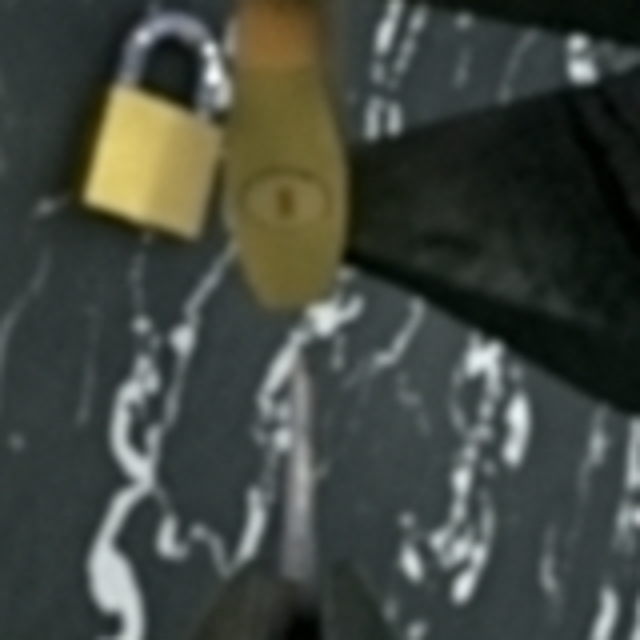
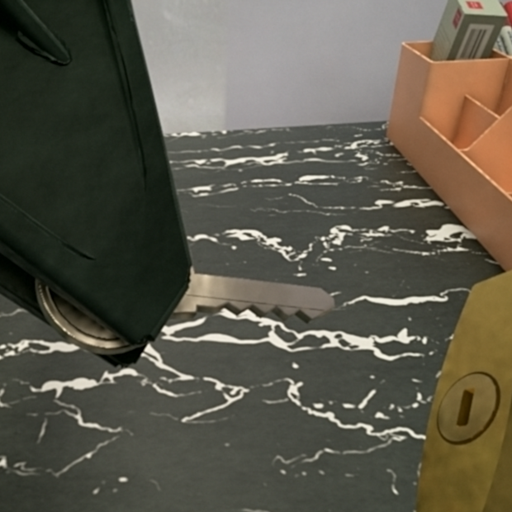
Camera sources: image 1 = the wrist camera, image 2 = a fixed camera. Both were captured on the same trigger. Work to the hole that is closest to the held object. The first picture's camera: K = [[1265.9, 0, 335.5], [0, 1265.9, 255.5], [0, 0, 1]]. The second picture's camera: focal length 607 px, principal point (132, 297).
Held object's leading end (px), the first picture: (301, 356)
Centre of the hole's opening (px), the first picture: (285, 202)
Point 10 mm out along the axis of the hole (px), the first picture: (283, 262)
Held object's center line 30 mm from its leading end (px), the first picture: (296, 625)
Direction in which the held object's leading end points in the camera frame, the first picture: [0.01, -0.96, 0.28]
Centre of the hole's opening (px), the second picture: (465, 407)
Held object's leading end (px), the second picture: (331, 303)
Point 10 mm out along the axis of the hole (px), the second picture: (409, 378)
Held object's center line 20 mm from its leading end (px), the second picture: (198, 289)
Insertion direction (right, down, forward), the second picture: [0.89, 0.45, 0.11]
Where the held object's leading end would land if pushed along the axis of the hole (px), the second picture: (484, 384)
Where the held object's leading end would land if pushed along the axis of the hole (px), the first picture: (306, 185)
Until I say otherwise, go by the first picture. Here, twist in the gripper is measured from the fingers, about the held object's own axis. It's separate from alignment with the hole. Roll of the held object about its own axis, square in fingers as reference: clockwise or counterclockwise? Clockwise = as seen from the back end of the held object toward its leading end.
Counterclockwise
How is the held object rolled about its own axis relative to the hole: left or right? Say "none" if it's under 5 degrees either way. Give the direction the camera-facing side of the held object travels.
Left
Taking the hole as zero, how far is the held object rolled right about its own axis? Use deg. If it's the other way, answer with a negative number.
-12.1
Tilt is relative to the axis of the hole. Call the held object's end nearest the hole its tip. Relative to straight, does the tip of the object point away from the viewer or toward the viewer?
toward
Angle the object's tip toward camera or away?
away
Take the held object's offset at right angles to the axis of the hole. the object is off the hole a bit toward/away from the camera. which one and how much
toward, 4 mm
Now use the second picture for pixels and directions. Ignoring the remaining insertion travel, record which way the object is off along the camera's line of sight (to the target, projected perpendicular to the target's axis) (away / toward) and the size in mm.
Toward, 1 mm
